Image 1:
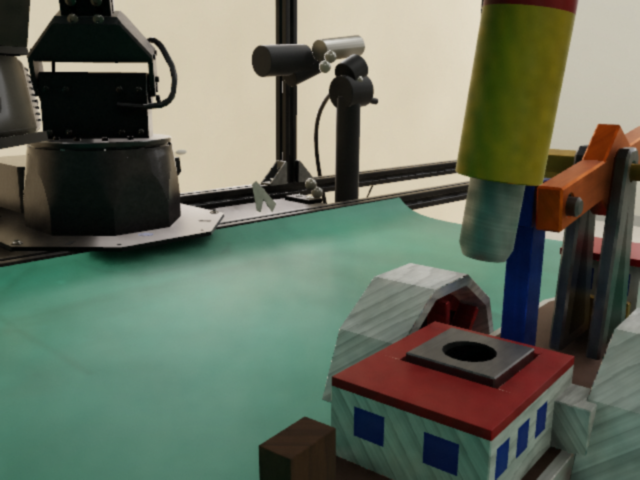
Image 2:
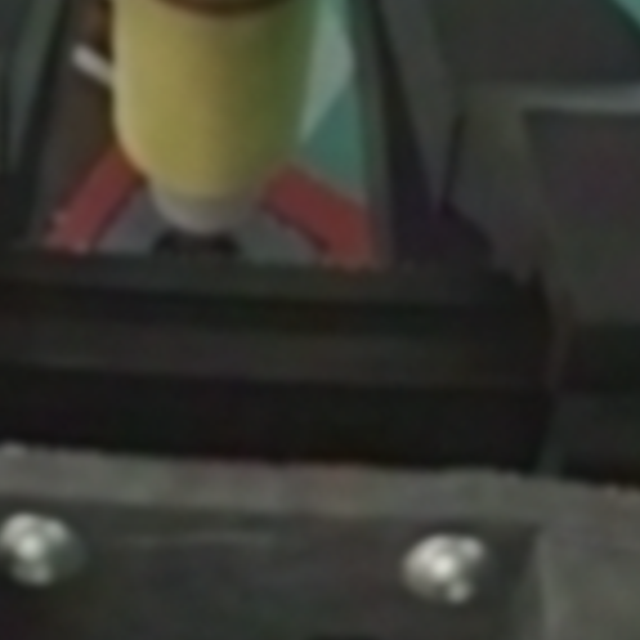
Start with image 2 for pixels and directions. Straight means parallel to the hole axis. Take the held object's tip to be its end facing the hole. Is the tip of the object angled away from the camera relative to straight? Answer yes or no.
no

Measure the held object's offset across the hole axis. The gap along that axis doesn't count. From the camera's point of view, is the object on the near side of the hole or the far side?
The far side.

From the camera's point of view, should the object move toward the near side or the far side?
Toward the near side.
